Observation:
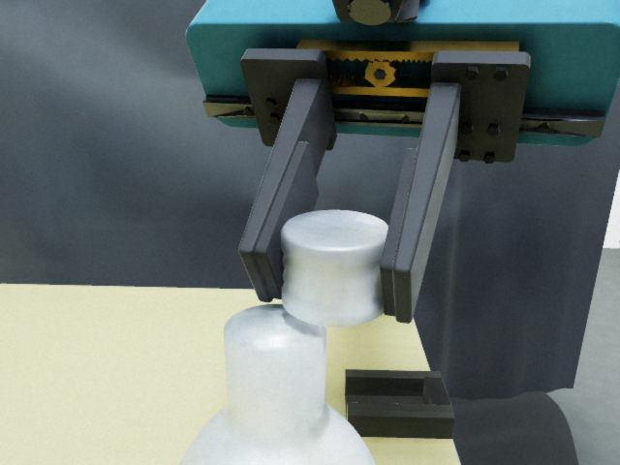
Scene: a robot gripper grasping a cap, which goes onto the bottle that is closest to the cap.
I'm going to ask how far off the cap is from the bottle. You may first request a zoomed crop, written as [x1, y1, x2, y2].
[150, 80, 490, 420]
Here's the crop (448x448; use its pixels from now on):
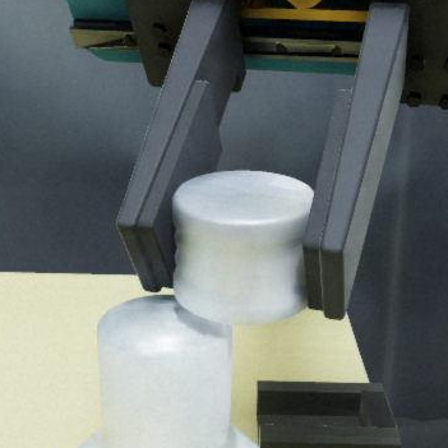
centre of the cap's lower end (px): [243, 293]
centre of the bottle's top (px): [165, 324]
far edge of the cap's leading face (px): [240, 262]
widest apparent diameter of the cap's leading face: 140 px
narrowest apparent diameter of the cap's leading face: 66 px
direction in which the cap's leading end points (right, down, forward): [0.00, 0.93, 0.36]
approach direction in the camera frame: [-0.01, 0.94, 0.33]
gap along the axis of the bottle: 4 mm
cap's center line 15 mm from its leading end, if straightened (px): [245, 226]
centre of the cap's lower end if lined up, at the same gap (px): [164, 308]
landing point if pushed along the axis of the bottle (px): [242, 308]

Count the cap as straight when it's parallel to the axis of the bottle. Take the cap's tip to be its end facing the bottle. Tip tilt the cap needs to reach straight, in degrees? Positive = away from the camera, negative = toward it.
-2°

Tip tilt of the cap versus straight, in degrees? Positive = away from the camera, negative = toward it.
+2°

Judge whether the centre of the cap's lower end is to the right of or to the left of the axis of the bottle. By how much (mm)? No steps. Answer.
right, 16 mm

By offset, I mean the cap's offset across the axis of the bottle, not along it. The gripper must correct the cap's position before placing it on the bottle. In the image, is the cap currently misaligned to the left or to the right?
To the right

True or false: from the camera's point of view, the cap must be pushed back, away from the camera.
False

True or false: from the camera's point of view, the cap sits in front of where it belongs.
False
